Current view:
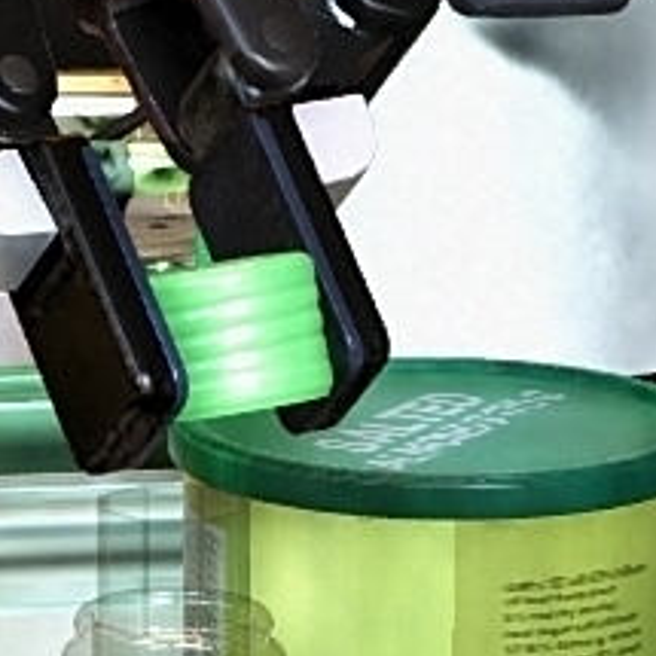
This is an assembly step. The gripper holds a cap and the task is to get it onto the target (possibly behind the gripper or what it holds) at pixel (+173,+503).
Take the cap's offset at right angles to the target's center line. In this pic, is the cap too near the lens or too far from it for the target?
Too near
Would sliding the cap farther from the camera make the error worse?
No
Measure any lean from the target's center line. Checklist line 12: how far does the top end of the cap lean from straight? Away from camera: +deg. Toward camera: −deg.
10°
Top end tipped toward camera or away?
away
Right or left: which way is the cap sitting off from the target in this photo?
right
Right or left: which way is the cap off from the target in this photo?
It's off to the right.
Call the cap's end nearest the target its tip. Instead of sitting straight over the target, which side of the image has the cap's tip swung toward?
Right
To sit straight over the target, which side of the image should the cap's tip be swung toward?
Left
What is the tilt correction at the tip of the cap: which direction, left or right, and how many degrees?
Left, 9°
